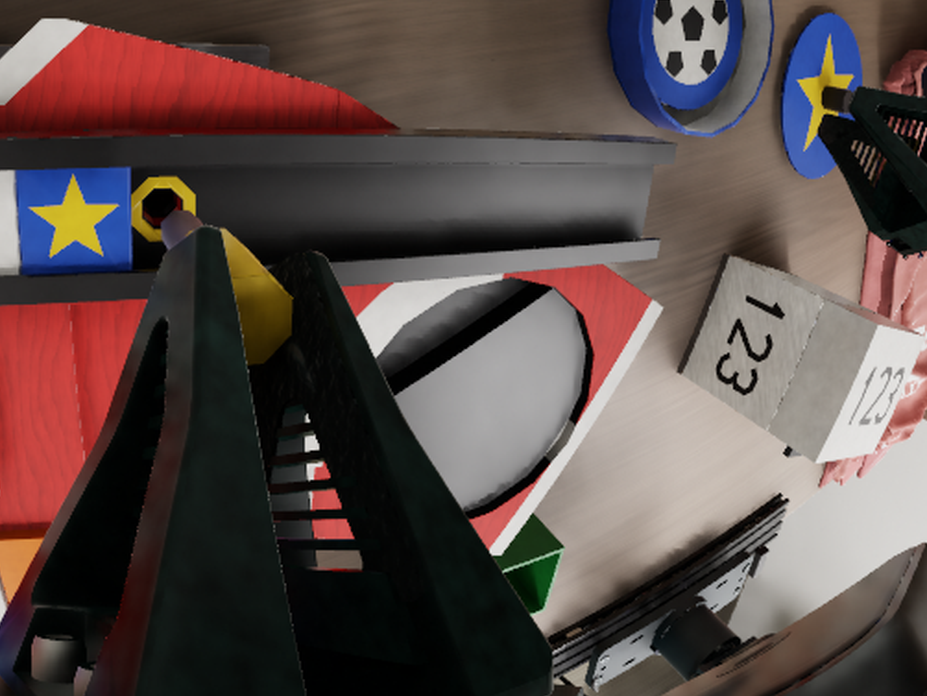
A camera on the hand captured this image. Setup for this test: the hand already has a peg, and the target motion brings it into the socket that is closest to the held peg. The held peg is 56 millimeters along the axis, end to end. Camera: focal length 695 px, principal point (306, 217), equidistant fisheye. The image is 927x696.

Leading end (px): (178, 225)
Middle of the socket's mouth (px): (162, 209)
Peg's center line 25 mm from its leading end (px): (201, 260)
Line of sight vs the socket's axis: 17.1 degrees
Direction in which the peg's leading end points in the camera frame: [-0.36, -0.27, 0.89]
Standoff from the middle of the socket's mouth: 28 mm
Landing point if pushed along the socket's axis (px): (164, 195)

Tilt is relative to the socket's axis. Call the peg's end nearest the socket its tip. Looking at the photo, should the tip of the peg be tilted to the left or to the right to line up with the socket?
To the right.

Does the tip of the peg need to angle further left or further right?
Further right

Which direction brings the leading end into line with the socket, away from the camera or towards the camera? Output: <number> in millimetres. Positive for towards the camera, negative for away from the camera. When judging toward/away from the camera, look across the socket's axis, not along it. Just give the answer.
-3

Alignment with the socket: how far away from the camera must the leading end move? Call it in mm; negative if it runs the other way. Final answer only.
3

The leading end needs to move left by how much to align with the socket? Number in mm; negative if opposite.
2

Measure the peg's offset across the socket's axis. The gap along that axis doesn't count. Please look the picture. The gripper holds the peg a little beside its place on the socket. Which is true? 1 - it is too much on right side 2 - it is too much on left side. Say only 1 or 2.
1
